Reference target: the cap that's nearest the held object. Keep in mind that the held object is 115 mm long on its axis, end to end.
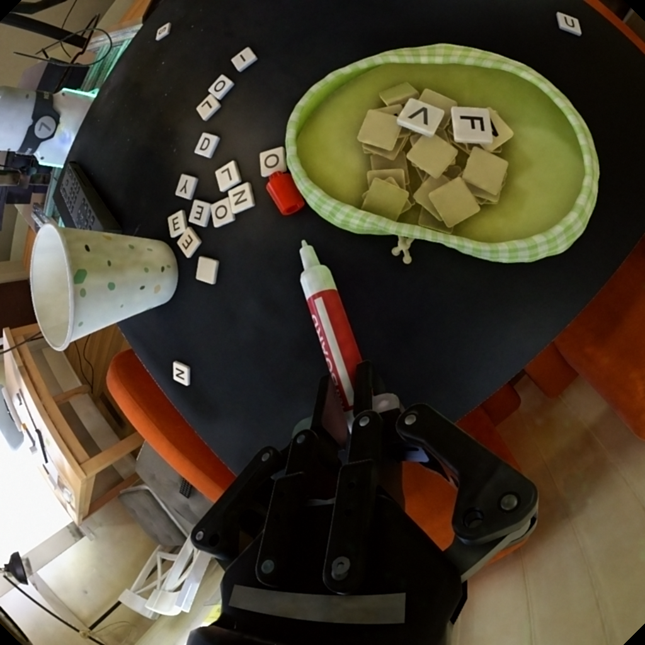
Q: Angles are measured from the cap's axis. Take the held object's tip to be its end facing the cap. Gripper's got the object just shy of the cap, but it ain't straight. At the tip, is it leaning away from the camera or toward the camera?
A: Away
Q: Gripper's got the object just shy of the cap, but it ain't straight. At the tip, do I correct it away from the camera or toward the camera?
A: Toward
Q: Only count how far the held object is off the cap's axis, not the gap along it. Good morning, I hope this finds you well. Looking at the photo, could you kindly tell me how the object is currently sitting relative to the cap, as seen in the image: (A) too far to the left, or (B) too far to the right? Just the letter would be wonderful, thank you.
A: A
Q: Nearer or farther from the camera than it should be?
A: nearer
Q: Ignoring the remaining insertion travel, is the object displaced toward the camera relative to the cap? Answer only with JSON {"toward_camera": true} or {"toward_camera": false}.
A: {"toward_camera": true}
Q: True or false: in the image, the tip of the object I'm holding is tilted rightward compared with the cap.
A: True
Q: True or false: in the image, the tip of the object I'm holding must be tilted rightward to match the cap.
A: False
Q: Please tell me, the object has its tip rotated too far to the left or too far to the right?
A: Too far to the right.
